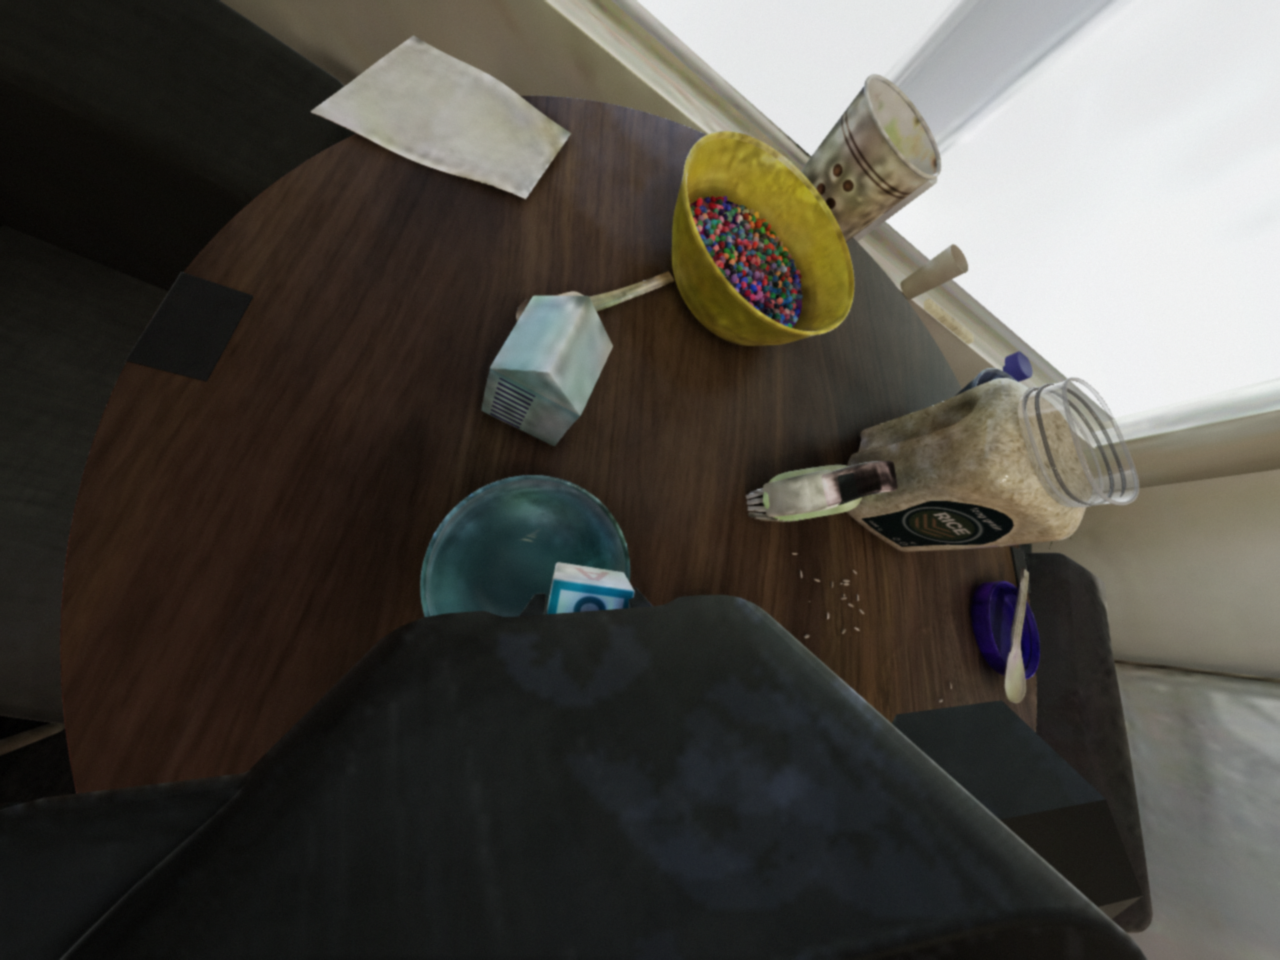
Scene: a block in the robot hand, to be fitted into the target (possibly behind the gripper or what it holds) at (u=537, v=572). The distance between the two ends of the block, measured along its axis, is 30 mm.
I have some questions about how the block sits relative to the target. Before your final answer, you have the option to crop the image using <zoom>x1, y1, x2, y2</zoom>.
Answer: <zoom>310, 330, 810, 830</zoom>
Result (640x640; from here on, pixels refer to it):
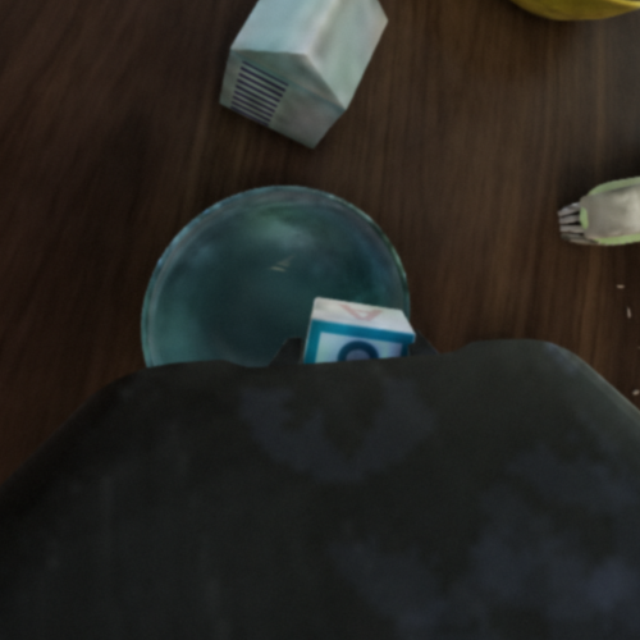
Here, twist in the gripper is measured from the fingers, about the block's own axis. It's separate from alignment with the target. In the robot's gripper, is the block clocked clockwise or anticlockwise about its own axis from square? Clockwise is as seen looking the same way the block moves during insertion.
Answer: clockwise
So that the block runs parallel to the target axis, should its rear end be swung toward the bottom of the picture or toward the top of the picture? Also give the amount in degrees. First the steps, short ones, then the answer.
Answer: Leading end at (351,347)
10 mm back along its center line: (352,356)
If it were straight, that would be at (361,348)
The difference has a component of 8.1 px toward the bottom of the picture
At about 3.34 px/mm, that's 8.1 / 3.34 = 2.4 mm
Its rear end leans asin(2.4 / 10) = 14° that way, so its leading end points toward the top of the picture
=> 14° up
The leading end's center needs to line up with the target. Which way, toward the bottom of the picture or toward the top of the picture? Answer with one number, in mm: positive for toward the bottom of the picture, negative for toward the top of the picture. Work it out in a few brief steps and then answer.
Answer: Leading end at (351,347), target at (291,310)
Gap along the axis ≈ 12.3 mm
Pushed straight in, it lands at (340,346)
Its miss has a component of 36.0 px toward the bottom of the picture
Scale that way ≈ 2.96 px/mm
Offset = 36.0 / 2.96 = 12.2 mm
=> -12.2
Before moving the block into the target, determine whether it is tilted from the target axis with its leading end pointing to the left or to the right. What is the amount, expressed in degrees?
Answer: 15° right
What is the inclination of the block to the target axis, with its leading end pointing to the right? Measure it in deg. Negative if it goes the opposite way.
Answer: 15
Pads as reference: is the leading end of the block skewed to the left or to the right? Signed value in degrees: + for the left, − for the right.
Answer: 1
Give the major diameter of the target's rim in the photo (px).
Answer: 267
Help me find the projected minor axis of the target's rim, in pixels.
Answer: 247
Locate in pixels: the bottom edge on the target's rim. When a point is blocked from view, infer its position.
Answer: (281,449)
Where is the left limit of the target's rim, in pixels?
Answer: (148,308)
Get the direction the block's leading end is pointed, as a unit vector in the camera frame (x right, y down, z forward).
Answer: [-0.17, 0.01, 0.99]
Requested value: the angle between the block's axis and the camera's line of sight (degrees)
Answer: 16
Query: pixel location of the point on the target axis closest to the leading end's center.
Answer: (298,309)
